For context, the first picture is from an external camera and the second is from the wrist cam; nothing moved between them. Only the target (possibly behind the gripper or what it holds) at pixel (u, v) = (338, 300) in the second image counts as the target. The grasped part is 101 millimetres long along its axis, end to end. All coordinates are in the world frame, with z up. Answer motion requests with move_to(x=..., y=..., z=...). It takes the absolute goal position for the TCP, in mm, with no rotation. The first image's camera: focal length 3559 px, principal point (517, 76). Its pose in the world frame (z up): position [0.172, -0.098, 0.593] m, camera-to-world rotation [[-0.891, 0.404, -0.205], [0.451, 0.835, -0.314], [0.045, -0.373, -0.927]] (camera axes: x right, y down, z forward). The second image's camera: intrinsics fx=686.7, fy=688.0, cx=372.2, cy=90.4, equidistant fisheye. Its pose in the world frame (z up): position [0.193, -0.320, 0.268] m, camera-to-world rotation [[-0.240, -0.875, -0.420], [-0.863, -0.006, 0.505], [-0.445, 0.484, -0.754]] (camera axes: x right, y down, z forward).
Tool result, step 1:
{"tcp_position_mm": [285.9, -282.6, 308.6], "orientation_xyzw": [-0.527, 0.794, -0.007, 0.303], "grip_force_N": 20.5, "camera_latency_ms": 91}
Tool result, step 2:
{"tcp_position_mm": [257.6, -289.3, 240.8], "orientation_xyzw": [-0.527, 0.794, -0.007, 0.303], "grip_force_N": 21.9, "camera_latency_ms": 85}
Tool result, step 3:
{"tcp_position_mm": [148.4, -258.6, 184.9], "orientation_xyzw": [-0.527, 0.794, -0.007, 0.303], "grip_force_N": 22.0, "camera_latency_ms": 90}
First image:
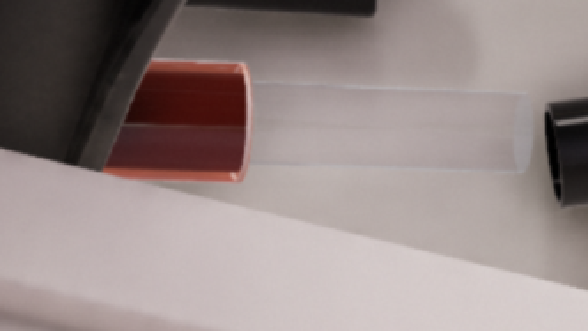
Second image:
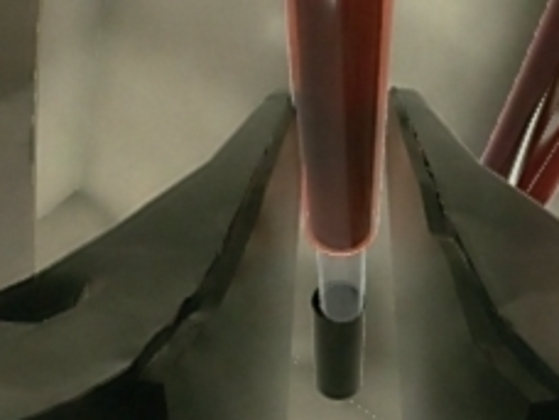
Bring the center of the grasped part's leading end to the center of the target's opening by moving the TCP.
move_to(x=145.8, y=-255.1, z=182.0)
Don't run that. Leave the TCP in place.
move_to(x=148.4, y=-258.6, z=184.9)
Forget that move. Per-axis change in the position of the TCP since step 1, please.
[-137.5, 24.0, -123.7]
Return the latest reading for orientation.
[-0.527, 0.794, -0.007, 0.303]
